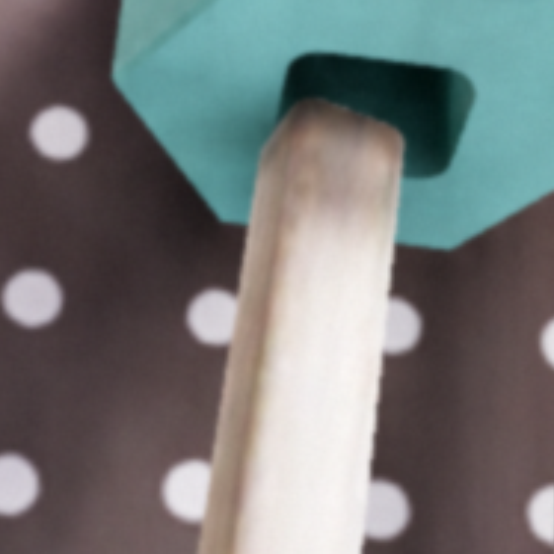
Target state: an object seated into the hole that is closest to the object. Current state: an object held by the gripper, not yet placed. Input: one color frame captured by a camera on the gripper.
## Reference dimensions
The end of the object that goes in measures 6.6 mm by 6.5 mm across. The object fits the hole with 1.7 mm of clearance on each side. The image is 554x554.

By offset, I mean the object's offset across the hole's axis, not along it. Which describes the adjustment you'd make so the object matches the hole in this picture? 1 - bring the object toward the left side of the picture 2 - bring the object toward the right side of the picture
2

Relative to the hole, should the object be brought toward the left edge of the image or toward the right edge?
It should be brought toward the right edge.

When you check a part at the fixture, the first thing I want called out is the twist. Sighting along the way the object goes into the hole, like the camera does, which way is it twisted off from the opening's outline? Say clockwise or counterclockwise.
clockwise

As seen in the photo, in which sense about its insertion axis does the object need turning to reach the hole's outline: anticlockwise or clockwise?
anticlockwise

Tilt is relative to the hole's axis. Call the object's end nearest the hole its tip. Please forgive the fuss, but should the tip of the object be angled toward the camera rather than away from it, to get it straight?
Yes

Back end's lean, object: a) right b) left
b

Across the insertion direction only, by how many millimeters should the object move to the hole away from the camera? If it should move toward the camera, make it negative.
-1.8 mm

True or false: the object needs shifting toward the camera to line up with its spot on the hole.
True
